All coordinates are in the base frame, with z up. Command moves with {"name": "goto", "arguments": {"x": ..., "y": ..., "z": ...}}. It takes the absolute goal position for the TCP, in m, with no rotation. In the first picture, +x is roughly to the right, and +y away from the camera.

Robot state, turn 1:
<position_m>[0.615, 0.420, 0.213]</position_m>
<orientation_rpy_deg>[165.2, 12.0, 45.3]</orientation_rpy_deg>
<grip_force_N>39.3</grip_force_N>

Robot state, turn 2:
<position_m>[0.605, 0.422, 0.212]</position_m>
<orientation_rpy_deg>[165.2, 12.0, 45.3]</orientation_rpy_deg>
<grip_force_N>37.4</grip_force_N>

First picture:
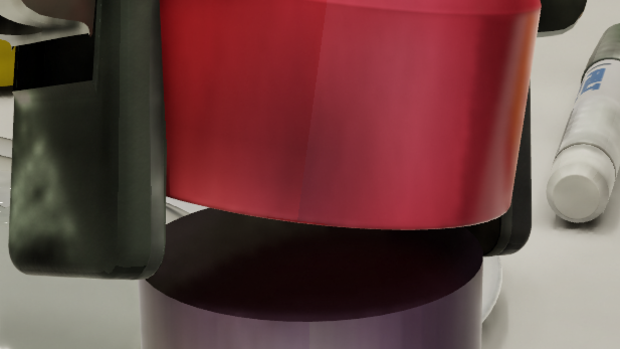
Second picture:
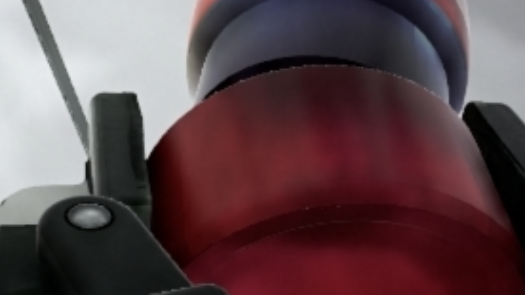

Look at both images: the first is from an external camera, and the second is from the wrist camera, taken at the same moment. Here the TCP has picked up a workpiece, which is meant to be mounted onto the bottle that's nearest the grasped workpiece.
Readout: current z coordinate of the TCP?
0.212

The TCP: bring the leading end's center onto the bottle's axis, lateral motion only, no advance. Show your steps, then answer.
Now at [0.605, 0.422, 0.212]
Move by [0.001, 0.000, 0.000]
x: 0.605 + 0.001 = 0.606
y: 0.422 + 0.000 = 0.422
z: 0.212 + 0.000 = 0.212
Answer: {"name": "goto", "arguments": {"x": 0.606, "y": 0.422, "z": 0.212}}

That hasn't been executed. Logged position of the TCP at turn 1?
[0.615, 0.420, 0.213]
